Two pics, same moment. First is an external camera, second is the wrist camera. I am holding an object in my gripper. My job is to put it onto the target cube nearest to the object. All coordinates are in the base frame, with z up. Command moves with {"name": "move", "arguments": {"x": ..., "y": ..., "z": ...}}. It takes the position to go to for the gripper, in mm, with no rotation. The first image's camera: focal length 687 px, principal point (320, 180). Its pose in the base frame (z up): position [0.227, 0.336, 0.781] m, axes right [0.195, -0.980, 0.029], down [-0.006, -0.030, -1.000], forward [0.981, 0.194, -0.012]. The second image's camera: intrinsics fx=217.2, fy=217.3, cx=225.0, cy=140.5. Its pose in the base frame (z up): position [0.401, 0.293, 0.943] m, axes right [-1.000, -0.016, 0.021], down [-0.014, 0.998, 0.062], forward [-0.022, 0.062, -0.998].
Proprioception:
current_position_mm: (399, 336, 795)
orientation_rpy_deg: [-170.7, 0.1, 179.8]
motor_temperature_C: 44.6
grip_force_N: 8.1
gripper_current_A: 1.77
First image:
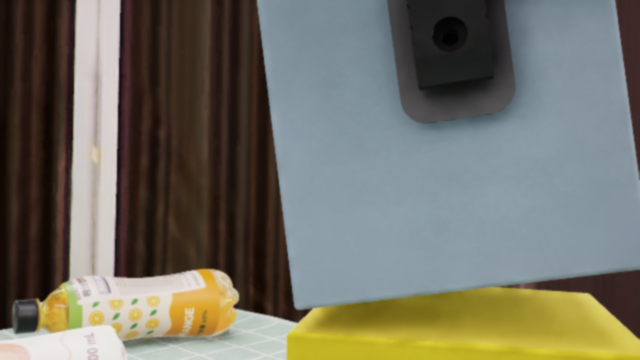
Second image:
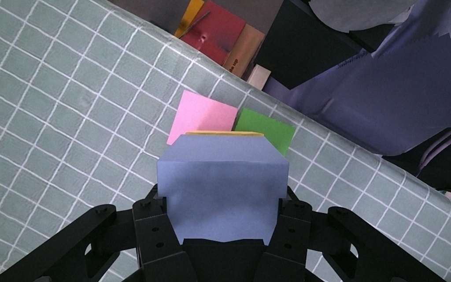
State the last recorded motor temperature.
44.6 C
